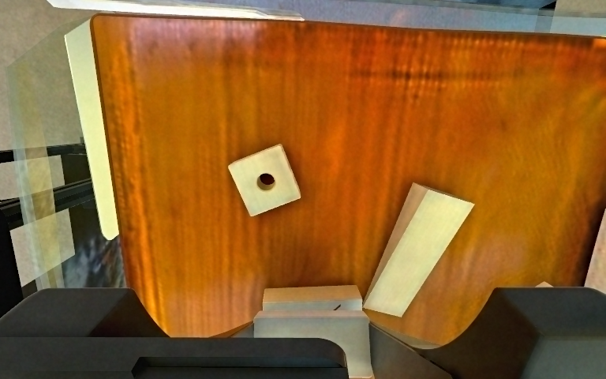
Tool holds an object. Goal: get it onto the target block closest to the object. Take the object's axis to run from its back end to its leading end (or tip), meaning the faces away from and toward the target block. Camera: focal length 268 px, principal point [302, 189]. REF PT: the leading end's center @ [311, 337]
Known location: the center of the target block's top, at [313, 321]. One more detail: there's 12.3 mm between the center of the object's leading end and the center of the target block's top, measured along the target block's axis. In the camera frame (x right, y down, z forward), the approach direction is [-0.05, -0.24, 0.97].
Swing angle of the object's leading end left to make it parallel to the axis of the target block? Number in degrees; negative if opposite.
1

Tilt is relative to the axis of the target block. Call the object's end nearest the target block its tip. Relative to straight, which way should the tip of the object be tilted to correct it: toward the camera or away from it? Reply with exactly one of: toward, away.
toward

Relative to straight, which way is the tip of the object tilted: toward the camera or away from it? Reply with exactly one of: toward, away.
away

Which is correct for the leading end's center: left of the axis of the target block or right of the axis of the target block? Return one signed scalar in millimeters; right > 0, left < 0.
-2
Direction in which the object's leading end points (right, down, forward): [0.02, 0.21, 0.98]
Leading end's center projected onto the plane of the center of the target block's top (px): [309, 321]
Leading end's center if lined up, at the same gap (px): [314, 337]
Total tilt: 26°
